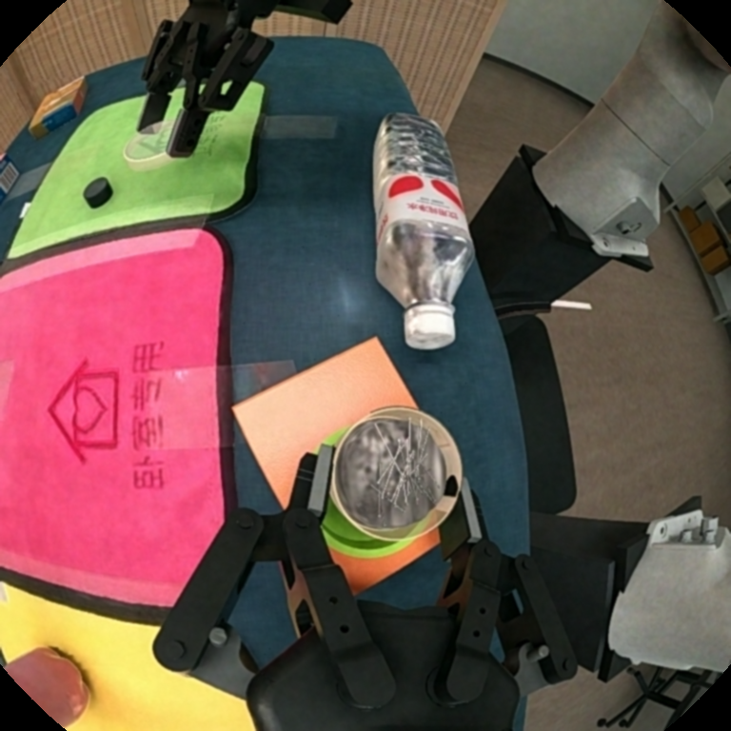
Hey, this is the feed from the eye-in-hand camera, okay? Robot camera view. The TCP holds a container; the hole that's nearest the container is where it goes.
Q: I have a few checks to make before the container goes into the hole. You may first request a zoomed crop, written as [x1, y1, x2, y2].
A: [200, 300, 480, 580]
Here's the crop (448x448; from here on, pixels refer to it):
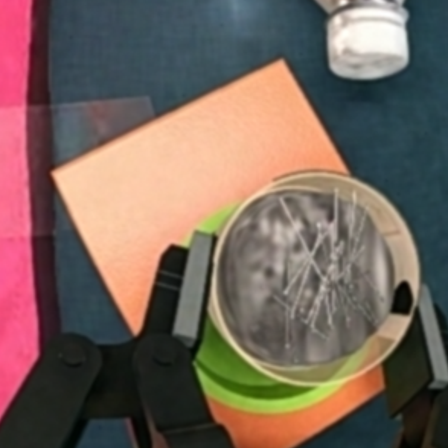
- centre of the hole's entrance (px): x=275, y=307
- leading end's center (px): x=297, y=278
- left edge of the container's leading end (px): x=202, y=278
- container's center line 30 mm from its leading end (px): x=328, y=279
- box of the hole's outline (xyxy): [176, 211, 366, 399]
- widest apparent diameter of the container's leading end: 184 px
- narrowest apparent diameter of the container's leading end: 179 px
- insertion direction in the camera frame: [-0.18, 0.29, 0.94]
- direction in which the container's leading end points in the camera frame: [-0.21, 0.30, 0.93]
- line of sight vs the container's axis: 16°
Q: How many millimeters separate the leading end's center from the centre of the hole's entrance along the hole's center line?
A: Can't tell exactly from nearly end-on: about 0 to 10 mm. A side view would settle it.
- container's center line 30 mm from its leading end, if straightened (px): x=325, y=281
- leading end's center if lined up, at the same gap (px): x=278, y=308
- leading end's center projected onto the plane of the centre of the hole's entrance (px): x=293, y=277
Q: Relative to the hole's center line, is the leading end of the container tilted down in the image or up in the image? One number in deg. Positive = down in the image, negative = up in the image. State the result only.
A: 1
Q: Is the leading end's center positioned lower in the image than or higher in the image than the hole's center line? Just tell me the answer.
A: higher
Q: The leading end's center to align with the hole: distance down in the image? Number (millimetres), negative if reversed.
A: 9.3
